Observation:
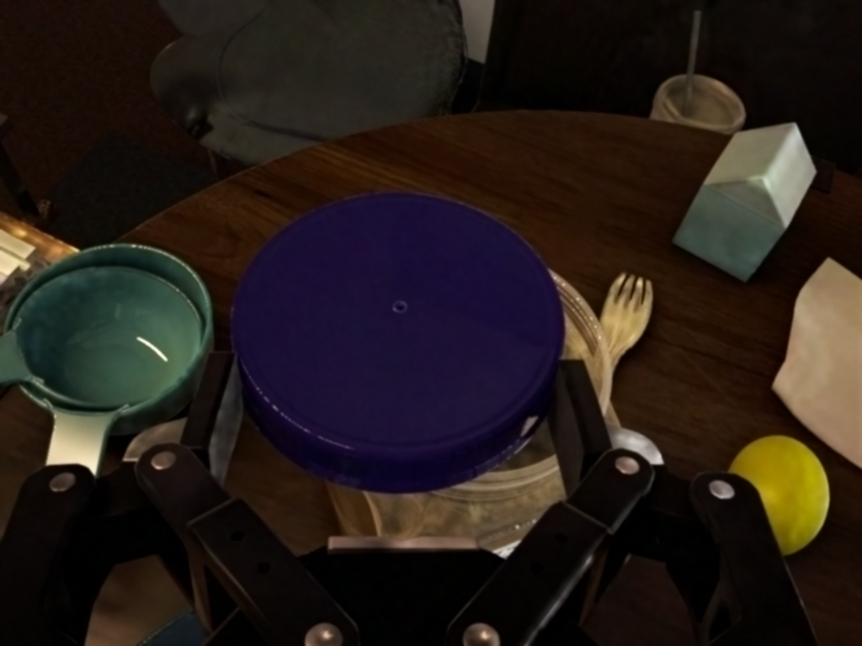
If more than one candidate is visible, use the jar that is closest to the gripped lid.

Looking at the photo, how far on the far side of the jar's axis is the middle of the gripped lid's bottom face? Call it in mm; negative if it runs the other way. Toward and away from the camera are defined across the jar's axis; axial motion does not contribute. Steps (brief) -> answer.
Bottom at (399, 342), jar at (478, 351)
Gap along the axis ≈ 21.1 mm
Pushed straight on, it lands at (396, 375)
Its miss has a component of 38.3 px to the near side
Scale that way ≈ 2.77 px/mm
Offset = 38.3 / 2.77 = 13.8 mm
Answer: -13.8

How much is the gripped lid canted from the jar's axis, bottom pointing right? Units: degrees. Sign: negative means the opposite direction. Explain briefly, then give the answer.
Bottom at (399, 342)
10 mm back along its center line: (399, 321)
If it were straight, that would be at (400, 324)
The difference has a component of 1.5 px left
At about 3.58 px/mm, that's 1.5 / 3.58 = 0.4 mm
Its tail end leans asin(0.4 / 10) = 2° that way, so its bottom points right
Answer: 2

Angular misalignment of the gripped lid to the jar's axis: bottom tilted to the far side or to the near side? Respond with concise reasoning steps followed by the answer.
If it were straight, the gripped lid would be seen about 30° from end-on
It's seen about 35° from end-on
Its tail end leans 35 - 30 = 5° to the far side, so its bottom points to the near side
Answer: near side
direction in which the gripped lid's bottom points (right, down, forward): [-0.05, 0.59, 0.81]
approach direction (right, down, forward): [-0.08, 0.51, 0.85]
